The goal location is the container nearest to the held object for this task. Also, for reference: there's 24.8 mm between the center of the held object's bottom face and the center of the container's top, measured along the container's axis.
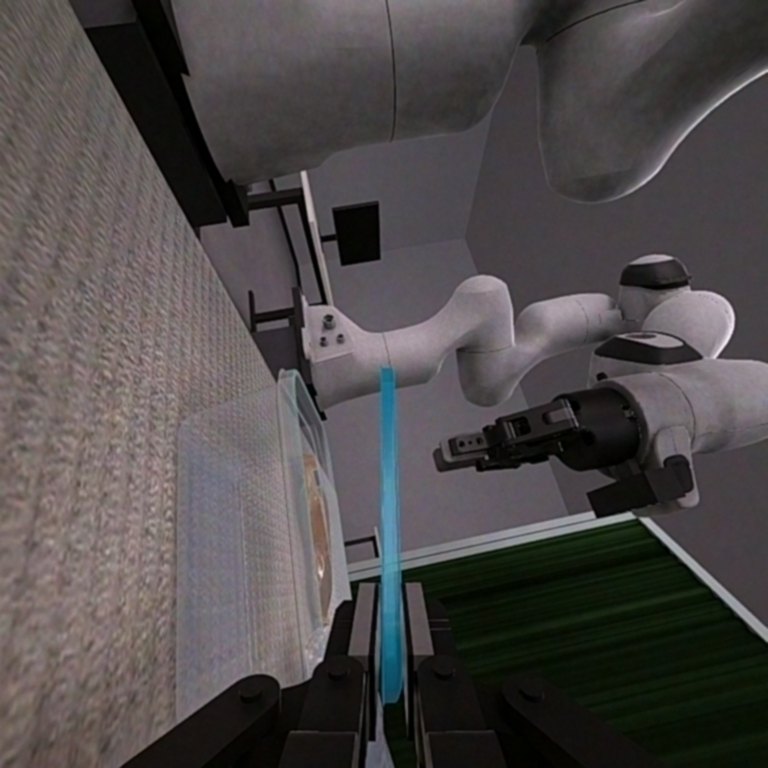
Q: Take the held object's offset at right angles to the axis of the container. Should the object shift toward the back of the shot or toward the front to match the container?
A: Toward the front

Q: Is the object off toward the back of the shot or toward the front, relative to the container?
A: Toward the back

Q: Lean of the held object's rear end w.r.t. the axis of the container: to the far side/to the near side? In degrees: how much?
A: 0.4° to the near side

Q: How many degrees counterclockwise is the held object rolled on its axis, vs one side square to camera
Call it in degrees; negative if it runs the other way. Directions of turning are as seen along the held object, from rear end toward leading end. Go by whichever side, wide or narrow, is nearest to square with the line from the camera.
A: -21.6

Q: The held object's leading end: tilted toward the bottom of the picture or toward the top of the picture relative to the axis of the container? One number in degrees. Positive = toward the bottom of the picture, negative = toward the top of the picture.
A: -10.9

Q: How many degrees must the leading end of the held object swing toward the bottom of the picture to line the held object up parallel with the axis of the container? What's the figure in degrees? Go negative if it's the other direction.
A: 10.9

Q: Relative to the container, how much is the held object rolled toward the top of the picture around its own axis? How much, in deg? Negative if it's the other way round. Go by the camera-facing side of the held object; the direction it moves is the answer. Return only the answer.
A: 16.5

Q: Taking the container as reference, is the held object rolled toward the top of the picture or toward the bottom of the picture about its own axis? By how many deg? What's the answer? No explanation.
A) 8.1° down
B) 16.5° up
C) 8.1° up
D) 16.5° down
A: B
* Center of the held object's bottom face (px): (381, 524)
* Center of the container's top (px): (330, 535)
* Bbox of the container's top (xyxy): [294, 372, 360, 750]
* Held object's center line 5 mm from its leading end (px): (391, 524)
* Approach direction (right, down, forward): [-0.98, 0.18, -0.07]
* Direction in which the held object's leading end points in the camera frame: [-1.00, 0.01, 0.00]
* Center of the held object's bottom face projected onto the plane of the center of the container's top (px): (333, 534)
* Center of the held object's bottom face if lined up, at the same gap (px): (381, 524)
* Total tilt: 10.9°
